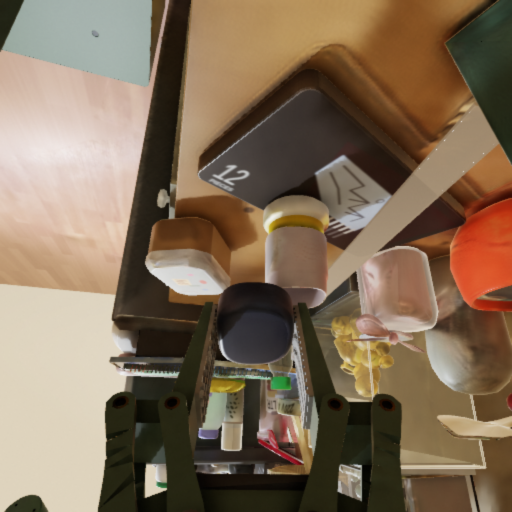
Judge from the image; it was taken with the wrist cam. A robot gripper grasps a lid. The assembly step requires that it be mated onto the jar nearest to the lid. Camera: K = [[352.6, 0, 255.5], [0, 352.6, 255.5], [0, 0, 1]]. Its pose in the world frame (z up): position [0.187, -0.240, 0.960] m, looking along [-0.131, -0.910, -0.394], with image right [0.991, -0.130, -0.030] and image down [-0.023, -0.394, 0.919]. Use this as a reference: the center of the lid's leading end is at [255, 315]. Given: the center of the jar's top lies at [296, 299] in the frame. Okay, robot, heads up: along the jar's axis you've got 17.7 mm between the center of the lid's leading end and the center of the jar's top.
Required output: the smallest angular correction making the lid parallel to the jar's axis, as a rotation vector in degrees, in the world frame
[23, -5, 0]
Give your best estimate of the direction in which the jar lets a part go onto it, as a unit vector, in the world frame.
[0.00, 0.00, -1.00]
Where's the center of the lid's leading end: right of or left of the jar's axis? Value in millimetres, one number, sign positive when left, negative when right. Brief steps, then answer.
Leading end at [255, 315], jar at [296, 299]
Gap along the axis ≈ 17.7 mm
Pushed straight on, it lands at [256, 287]
Its miss has a component of 39.6 px left
Scale that way ≈ 1.51 px/mm
Offset = 39.6 / 1.51 = 26.2 mm
Answer: +26.2
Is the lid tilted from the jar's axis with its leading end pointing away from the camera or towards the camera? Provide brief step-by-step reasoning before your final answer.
If it were straight, the lid would be seen about 76° from end-on
It's seen about 53° from end-on
Its rear end leans 76 - 53 = 23° towards the camera, so its leading end points away from the camera
Answer: away
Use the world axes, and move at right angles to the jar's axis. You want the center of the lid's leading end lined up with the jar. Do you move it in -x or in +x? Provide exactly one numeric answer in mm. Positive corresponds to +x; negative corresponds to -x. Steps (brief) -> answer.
Move right ≈ 26.1 mm, along [1.00, -0.08, 0.00]
Move away from the camera ≈ 24.7 mm, along [-0.08, -1.00, 0.00]
x: 26.1 × 1.0 + 24.7 × -0.08 = 24.1 mm
Answer: +24.1
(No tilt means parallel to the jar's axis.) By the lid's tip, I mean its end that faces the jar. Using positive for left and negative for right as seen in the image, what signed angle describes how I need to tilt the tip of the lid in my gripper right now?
-3°
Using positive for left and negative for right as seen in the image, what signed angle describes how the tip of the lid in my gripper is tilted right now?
3°
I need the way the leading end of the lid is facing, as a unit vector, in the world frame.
[-0.09, -0.40, -0.91]
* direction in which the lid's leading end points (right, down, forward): [-0.01, -0.68, 0.73]
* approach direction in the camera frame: [0.03, -0.92, 0.39]
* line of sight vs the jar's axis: 74°
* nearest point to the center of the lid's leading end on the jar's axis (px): [296, 324]
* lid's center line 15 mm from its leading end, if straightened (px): [254, 340]
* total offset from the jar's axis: 35.9 mm
